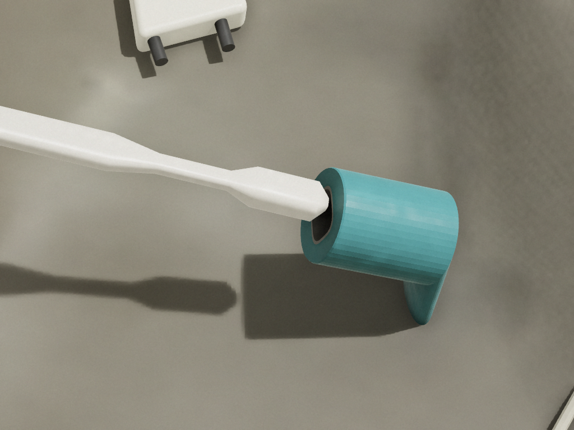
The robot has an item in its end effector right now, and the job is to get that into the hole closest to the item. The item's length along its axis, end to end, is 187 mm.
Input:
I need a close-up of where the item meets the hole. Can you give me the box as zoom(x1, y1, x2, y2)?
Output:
zoom(210, 120, 410, 320)
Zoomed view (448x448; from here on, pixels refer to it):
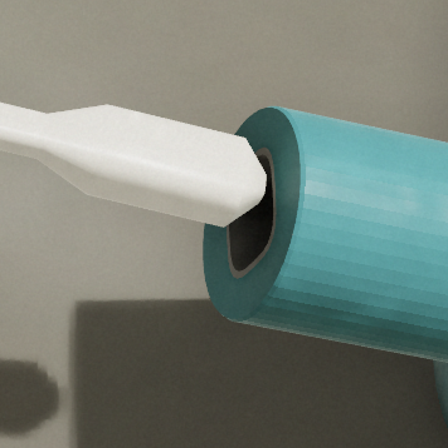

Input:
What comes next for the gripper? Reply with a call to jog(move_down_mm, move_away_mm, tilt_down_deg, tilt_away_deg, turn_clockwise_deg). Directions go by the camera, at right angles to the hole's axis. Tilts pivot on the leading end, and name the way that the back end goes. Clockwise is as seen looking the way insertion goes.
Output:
jog(3.6, 6.1, 2, -9, 0)

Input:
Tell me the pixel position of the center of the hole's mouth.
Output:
x=250, y=212

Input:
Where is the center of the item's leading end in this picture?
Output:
x=261, y=188

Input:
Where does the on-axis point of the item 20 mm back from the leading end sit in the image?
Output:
x=124, y=156

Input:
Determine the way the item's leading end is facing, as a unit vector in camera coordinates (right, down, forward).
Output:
[0.94, 0.23, 0.24]

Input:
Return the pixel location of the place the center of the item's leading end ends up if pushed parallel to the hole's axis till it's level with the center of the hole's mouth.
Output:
x=273, y=191

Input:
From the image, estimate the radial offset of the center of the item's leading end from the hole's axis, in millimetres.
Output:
7.1
